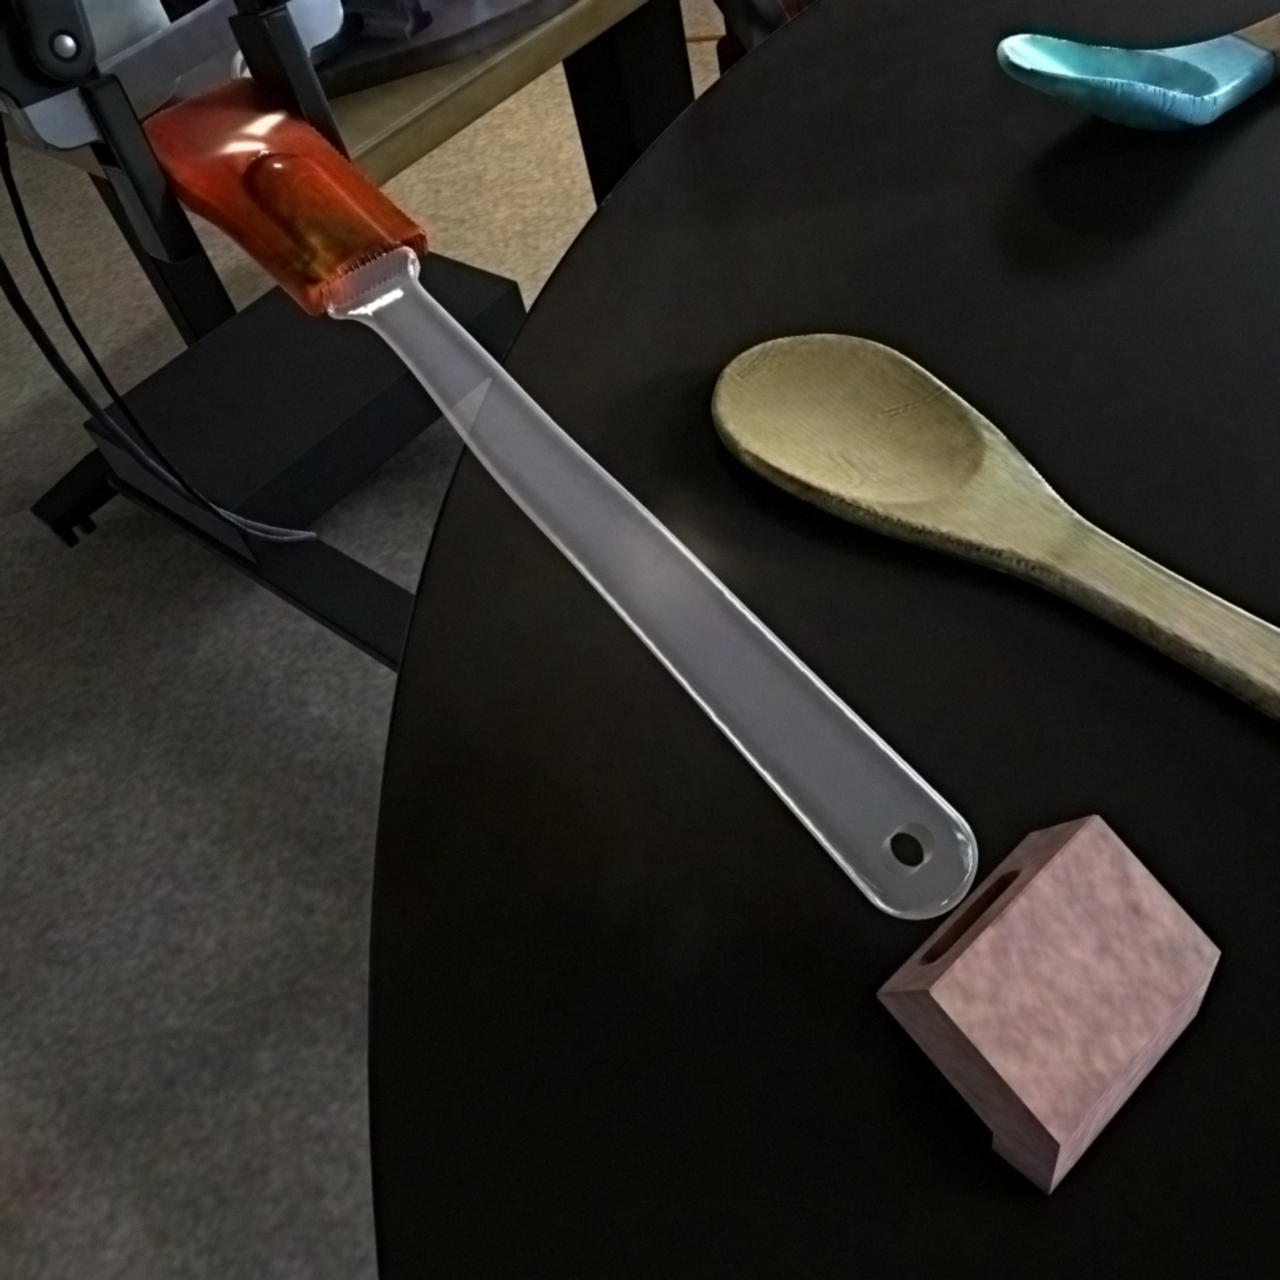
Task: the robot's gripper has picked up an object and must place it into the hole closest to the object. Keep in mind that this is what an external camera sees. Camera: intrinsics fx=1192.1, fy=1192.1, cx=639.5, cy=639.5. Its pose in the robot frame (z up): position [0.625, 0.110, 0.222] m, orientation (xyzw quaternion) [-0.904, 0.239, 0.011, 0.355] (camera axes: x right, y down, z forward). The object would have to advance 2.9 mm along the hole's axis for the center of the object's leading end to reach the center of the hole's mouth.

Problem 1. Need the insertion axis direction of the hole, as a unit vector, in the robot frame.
[0.23, -0.82, -0.53]
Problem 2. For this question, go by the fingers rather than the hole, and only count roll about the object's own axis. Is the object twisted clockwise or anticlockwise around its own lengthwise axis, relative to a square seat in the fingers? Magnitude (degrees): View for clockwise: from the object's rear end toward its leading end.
clockwise, 5°
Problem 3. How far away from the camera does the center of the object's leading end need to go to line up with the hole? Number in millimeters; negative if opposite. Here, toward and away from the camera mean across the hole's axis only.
-0.1
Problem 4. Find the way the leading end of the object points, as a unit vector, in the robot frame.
[0.24, -0.90, -0.36]
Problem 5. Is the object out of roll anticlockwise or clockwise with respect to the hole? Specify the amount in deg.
clockwise, 3°
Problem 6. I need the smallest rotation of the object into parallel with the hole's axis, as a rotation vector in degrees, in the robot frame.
[10, 2, 1]
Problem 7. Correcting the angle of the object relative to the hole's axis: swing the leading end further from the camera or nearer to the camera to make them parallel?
further
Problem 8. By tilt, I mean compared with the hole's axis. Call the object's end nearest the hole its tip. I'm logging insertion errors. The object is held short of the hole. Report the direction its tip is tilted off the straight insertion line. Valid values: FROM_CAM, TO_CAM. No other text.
TO_CAM
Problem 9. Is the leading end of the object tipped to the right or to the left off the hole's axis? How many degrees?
right, 3°
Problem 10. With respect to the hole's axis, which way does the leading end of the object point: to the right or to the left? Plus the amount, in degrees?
right, 3°
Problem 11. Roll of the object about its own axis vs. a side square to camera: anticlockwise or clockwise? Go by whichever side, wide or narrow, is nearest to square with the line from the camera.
anticlockwise
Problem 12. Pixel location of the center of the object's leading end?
(959, 902)
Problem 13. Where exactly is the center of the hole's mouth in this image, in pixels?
(969, 916)
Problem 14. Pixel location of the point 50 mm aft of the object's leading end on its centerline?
(755, 692)
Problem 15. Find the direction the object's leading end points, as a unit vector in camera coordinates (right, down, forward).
[0.66, 0.70, -0.28]
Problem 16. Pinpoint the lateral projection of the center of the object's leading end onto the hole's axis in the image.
(958, 903)
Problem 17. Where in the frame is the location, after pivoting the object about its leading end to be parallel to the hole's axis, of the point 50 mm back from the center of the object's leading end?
(763, 678)
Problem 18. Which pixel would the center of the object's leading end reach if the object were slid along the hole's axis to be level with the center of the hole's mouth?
(970, 916)
